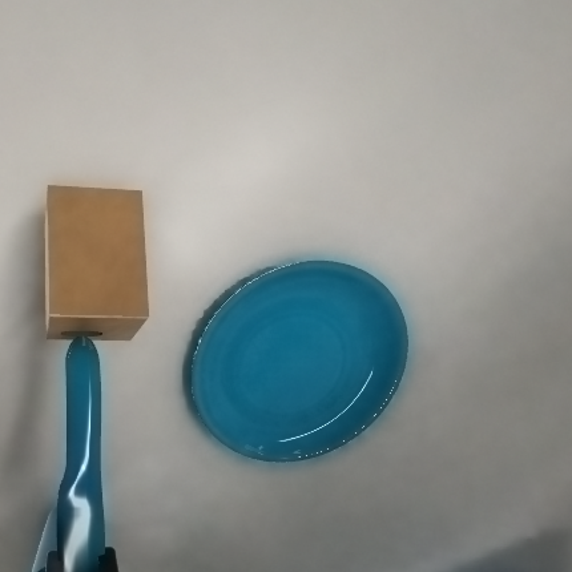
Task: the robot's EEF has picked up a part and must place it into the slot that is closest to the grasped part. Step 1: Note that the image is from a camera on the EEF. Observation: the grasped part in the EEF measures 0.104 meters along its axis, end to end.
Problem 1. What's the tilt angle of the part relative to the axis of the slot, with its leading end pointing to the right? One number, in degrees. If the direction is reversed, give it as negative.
1
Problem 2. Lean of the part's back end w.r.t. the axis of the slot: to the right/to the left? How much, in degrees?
left, 1°
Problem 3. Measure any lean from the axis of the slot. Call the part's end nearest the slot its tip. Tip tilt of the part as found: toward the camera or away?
As found, the tip is tilted 11° toward the camera.
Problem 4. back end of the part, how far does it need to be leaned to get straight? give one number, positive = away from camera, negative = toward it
-11°
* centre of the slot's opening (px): [81, 333]
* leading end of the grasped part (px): [82, 336]
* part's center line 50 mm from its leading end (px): [83, 482]
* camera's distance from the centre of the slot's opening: 13.7 cm
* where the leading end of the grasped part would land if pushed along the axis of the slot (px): [82, 334]
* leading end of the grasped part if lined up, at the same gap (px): [81, 335]
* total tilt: 11°
